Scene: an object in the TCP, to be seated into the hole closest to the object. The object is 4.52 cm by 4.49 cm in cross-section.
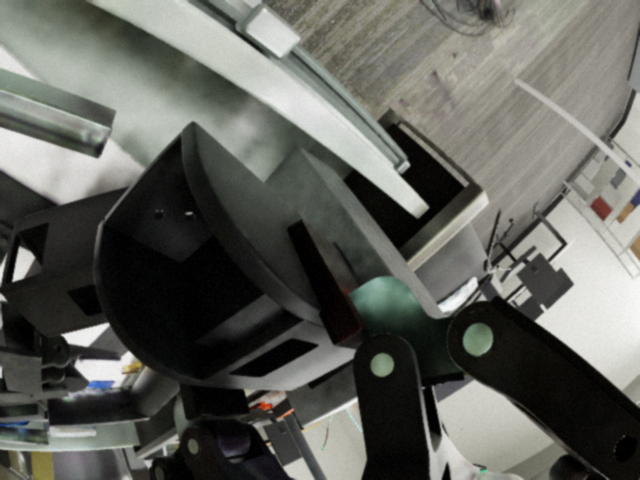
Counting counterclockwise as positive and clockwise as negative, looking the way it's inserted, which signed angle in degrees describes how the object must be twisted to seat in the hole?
2.2°

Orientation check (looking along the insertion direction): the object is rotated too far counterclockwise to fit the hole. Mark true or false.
False

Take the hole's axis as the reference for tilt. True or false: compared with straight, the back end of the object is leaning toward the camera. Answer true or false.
true

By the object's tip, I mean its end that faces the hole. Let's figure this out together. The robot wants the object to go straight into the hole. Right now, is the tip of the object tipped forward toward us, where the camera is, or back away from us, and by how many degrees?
Back away from us, 7.9 degrees.

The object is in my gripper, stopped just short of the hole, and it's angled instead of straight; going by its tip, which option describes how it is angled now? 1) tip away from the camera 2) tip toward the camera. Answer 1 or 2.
1

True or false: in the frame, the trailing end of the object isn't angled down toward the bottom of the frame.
True

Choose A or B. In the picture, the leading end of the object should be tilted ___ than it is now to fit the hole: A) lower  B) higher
B

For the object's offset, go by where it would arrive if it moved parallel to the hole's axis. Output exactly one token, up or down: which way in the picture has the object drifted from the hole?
down

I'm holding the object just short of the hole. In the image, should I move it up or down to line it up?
up

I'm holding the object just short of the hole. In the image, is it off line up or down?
down

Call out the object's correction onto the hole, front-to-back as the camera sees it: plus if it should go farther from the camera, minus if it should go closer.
+1 mm
